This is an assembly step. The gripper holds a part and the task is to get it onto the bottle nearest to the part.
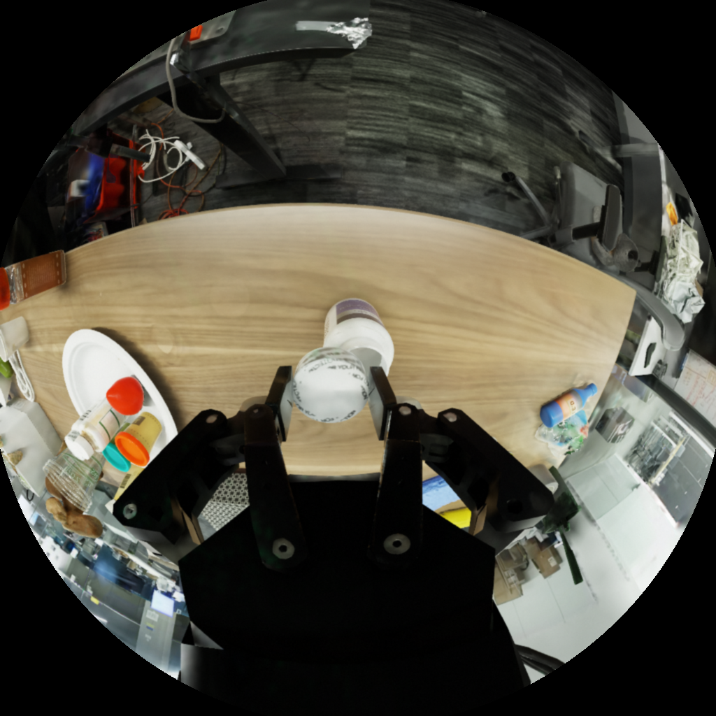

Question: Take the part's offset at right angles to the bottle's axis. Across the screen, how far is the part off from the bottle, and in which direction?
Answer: 18 mm to the left

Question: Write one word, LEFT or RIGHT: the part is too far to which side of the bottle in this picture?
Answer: LEFT

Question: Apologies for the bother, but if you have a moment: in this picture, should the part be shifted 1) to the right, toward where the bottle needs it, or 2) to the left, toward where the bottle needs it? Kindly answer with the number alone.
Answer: 1
